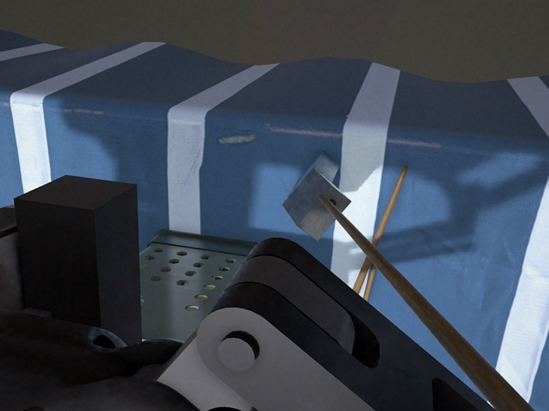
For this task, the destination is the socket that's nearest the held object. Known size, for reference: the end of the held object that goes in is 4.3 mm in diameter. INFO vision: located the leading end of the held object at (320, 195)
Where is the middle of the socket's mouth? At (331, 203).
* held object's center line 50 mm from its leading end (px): (350, 228)
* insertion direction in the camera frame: [-0.22, -0.34, 0.92]
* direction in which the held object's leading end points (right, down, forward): [-0.22, -0.34, 0.91]
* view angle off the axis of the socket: 27 degrees
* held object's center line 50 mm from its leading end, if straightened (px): (350, 228)
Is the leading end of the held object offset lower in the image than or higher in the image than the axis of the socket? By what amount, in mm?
higher, 6 mm
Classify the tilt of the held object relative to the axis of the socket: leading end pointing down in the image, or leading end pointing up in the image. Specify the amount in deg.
0 degrees
